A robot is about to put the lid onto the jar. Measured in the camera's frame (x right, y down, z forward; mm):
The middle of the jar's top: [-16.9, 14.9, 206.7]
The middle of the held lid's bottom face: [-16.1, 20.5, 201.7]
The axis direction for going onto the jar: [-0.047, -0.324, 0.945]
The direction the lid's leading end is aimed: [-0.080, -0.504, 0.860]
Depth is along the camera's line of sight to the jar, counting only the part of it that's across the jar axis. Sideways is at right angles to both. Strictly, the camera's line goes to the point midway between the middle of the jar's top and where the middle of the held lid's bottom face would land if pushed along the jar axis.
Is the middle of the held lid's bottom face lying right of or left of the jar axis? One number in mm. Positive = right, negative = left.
1

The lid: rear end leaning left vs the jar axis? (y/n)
No

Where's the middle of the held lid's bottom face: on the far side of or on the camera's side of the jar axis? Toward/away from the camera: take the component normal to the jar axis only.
Far side

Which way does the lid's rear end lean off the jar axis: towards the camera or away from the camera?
Away
